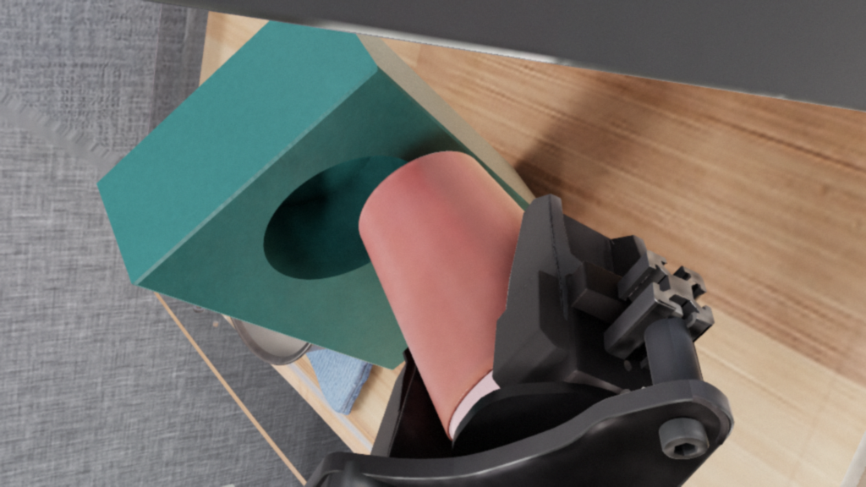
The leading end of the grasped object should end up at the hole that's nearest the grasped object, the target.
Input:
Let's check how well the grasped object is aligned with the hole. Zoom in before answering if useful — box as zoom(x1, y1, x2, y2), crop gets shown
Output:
zoom(210, 0, 690, 480)
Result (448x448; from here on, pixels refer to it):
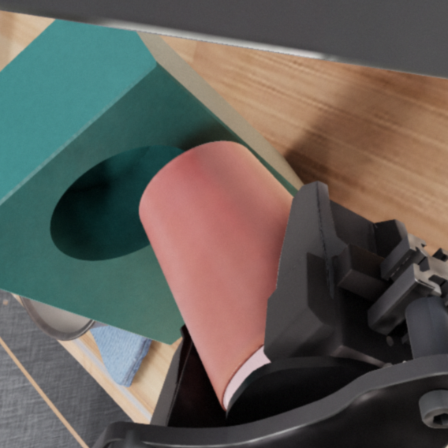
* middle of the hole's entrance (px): x=128, y=206
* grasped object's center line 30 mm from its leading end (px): x=255, y=278
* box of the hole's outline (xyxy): [50, 145, 201, 260]
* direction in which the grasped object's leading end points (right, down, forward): [-0.46, -0.71, 0.53]
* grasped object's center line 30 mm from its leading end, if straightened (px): x=254, y=279
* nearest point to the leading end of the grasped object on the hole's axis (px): x=143, y=233
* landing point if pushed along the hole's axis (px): x=180, y=162
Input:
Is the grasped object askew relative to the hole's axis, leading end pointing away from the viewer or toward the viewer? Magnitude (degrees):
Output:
away, 1°
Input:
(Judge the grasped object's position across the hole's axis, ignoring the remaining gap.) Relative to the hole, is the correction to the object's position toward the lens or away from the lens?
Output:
Away from the lens
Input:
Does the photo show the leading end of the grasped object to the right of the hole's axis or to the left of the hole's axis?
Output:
right
